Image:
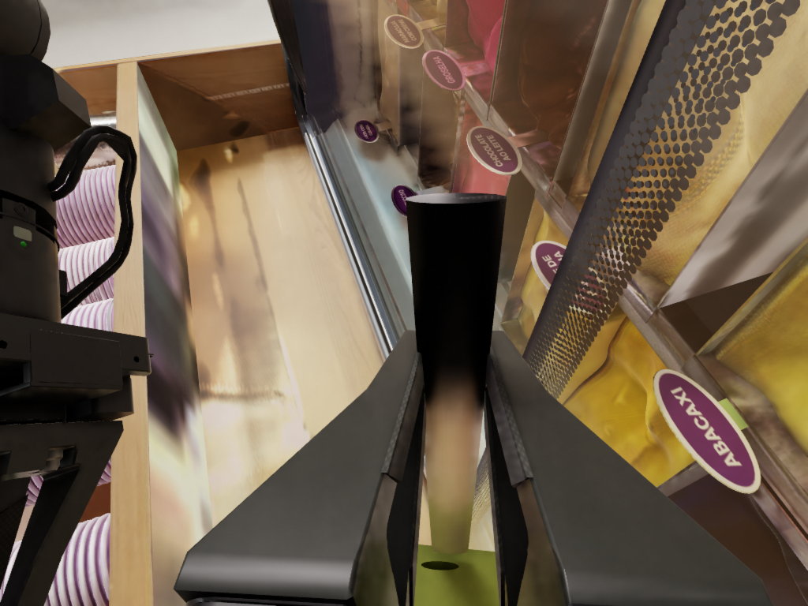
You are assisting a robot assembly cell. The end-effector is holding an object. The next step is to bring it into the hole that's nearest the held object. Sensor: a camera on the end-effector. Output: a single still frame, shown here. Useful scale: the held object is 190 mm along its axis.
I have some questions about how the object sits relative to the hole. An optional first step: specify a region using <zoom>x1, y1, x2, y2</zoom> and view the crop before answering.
<zoom>360, 460, 490, 590</zoom>
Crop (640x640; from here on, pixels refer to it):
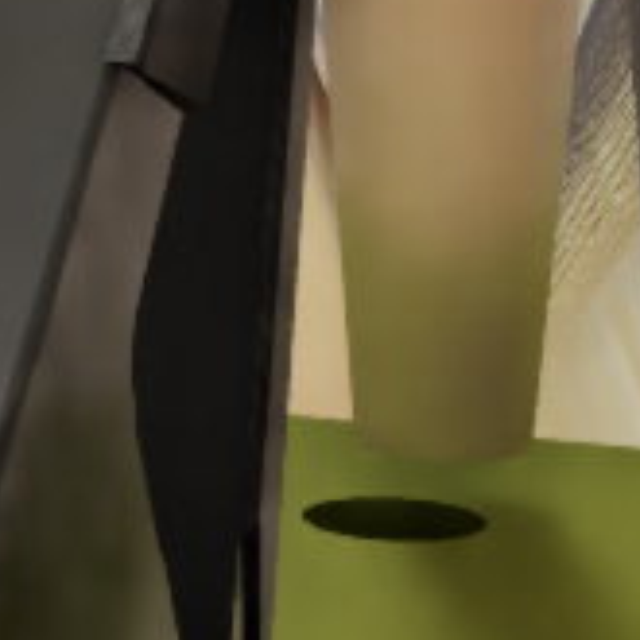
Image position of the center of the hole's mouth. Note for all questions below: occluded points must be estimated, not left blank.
(394, 519)
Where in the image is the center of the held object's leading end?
(443, 443)
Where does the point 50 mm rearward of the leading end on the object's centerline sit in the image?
(446, 246)
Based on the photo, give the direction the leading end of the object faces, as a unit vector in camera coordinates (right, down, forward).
[0.07, 0.68, 0.73]
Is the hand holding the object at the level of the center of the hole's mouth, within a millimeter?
no
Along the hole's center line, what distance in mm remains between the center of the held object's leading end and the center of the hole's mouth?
6.8 mm
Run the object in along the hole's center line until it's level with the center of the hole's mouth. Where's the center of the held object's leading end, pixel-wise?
(442, 471)
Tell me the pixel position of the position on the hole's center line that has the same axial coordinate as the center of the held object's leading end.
(393, 491)
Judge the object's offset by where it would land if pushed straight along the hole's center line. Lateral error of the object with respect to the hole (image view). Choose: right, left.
Right
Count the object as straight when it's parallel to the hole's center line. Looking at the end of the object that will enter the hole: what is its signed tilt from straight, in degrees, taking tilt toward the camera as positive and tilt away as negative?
-5°
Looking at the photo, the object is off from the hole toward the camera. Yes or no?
No
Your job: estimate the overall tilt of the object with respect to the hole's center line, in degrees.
5°
